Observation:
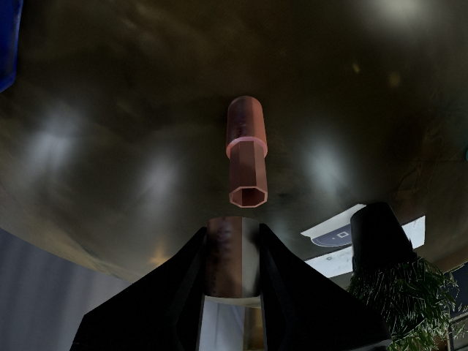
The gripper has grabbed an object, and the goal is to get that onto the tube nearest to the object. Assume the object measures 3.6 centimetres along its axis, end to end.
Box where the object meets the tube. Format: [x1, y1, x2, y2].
[140, 160, 330, 350]
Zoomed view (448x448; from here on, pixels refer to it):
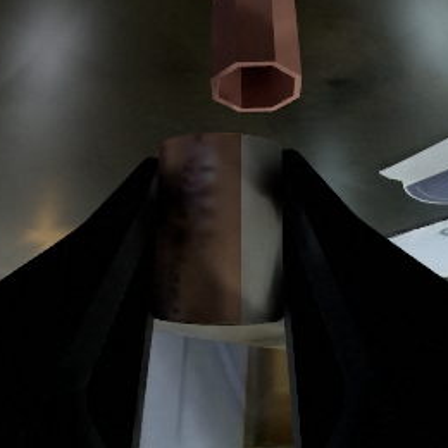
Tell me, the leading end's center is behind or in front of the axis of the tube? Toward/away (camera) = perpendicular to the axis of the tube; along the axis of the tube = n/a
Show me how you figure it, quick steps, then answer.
Leading end at (220, 147), tube at (256, 88)
Gap along the axis ≈ 12.8 mm
Pushed straight on, it lands at (221, 95)
Its miss has a component of 7.1 px away from the viewer
Scale that way ≈ 2.48 px/mm
Offset = 7.1 / 2.48 = 2.9 mm
Answer: Behind
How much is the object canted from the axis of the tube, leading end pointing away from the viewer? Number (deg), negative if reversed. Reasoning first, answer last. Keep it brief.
If it were straight, the object would be seen about 63° from end-on
It's seen about 77° from end-on
Its rear end leans 77 - 63 = 14° away from the viewer, so its leading end points toward the viewer
Answer: -14
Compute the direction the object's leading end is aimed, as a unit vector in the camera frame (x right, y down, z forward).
[0.01, -0.91, 0.41]
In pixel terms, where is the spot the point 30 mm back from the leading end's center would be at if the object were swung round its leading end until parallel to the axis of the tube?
(218, 288)
